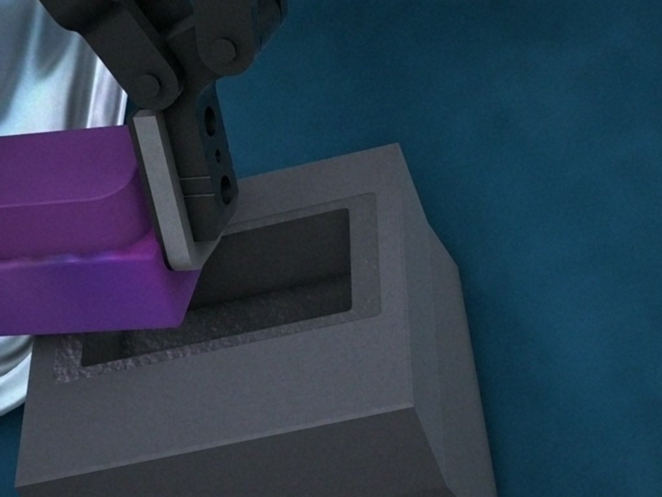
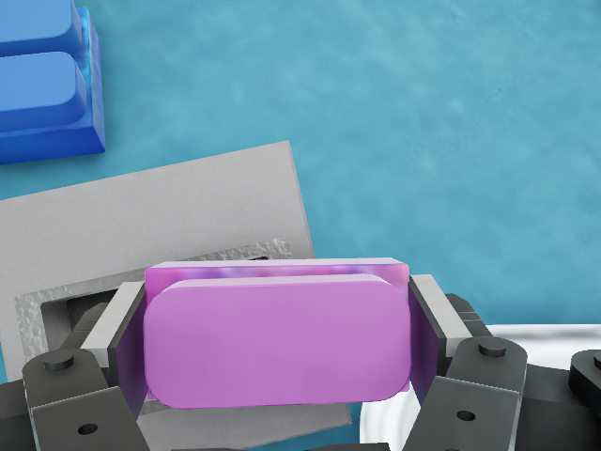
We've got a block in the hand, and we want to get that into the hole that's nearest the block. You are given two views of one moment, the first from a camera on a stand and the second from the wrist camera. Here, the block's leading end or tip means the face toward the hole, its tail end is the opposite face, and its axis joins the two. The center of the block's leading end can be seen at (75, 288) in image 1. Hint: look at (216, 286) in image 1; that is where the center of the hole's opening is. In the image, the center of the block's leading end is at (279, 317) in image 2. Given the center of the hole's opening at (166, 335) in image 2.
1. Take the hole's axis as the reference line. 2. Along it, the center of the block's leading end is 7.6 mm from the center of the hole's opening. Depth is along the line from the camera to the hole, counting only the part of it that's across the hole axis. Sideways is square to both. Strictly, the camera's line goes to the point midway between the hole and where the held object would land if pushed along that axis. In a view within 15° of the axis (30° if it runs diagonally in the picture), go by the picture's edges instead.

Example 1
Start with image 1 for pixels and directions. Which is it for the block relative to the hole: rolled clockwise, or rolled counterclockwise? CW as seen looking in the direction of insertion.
Clockwise

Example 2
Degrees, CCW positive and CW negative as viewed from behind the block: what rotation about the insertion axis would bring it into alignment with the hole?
11°

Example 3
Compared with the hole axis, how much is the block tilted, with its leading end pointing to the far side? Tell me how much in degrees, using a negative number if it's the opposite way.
-4

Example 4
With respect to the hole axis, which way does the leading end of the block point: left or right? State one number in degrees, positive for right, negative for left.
-3

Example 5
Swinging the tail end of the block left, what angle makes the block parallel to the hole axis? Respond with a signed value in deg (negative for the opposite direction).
3

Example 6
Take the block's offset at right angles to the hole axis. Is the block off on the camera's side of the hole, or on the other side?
the other side
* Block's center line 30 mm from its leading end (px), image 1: (28, 189)
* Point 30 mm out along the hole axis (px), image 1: (171, 195)
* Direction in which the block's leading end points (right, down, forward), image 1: [0.26, 0.74, 0.62]
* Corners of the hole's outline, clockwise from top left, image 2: (39, 303), (267, 252), (292, 367), (62, 421)
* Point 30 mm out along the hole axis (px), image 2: (145, 348)
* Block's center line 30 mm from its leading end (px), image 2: (281, 339)
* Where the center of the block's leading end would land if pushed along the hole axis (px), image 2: (279, 315)
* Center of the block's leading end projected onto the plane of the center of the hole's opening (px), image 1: (88, 310)

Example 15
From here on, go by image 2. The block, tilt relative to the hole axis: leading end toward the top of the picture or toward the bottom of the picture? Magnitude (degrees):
Up, 5°
